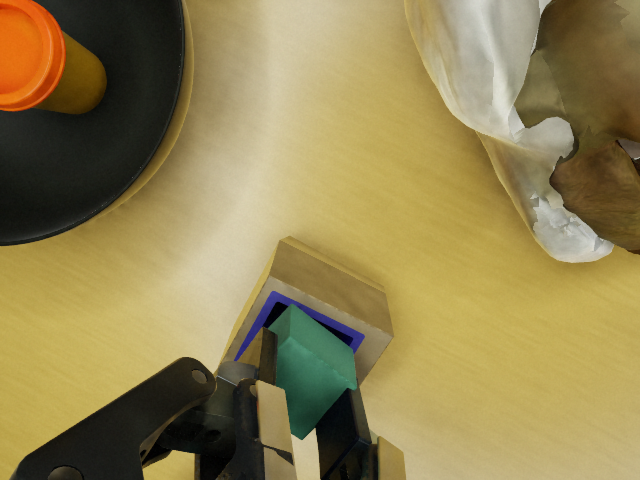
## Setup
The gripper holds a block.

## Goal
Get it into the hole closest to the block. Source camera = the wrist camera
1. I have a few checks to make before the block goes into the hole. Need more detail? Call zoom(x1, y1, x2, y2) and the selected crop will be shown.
zoom(220, 250, 430, 460)
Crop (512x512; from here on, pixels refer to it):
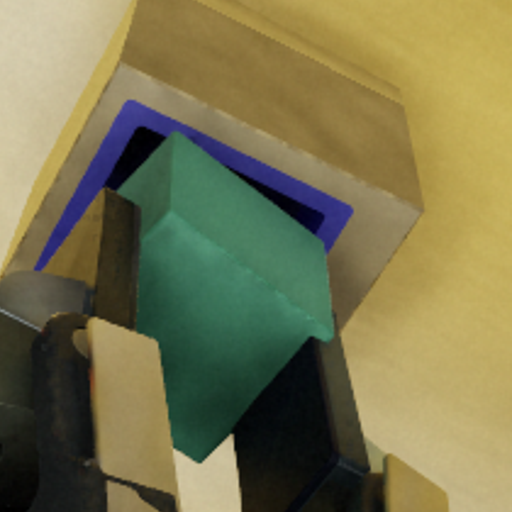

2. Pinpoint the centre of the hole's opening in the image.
(189, 248)

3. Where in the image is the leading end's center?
(190, 249)

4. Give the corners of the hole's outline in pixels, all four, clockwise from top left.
(138, 123), (331, 216), (236, 362), (51, 278)

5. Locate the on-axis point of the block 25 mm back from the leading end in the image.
(191, 342)

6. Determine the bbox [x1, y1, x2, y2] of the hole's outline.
[51, 123, 331, 362]

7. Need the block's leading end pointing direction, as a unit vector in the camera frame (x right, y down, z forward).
[-0.05, -0.35, 0.93]

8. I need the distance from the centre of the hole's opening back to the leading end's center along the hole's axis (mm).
3.0 mm

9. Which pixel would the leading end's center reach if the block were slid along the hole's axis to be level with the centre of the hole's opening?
(191, 239)

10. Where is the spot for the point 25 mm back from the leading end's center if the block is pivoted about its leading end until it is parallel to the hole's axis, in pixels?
(178, 343)

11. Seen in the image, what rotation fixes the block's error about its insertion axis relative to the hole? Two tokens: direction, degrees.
anticlockwise 14

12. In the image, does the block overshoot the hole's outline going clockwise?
Yes.

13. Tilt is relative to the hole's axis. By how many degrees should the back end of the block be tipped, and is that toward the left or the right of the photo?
4°, toward the left.

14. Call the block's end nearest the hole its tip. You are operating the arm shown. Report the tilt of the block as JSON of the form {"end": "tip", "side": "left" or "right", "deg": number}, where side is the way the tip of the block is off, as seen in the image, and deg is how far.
{"end": "tip", "side": "left", "deg": 4}

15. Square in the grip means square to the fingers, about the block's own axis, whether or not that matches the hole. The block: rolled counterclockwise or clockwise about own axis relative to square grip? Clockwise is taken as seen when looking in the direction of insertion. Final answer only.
Clockwise

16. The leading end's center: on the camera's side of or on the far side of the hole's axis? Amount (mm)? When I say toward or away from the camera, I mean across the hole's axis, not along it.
Camera's side, 1.7 mm

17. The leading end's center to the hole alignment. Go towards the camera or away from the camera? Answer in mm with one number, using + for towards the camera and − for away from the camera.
-1.7
